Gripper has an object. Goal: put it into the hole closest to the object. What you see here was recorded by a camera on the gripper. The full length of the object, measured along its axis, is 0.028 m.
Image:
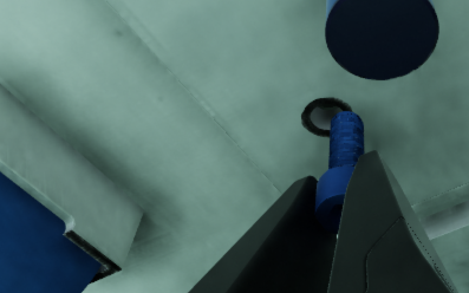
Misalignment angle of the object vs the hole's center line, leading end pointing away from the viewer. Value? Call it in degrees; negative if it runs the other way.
0

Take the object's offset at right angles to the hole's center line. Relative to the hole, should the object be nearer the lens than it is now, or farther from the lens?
Farther

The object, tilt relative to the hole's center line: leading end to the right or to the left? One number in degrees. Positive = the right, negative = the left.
1

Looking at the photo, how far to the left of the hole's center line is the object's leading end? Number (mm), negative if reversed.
-4.7

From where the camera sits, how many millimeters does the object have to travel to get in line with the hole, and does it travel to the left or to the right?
4.7 mm, to the left
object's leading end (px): (347, 124)
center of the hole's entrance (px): (327, 118)
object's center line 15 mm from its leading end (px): (346, 169)
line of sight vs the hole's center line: 39°
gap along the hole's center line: 4.6 mm
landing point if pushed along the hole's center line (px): (347, 111)
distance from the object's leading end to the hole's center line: 5.1 mm
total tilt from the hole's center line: 1°
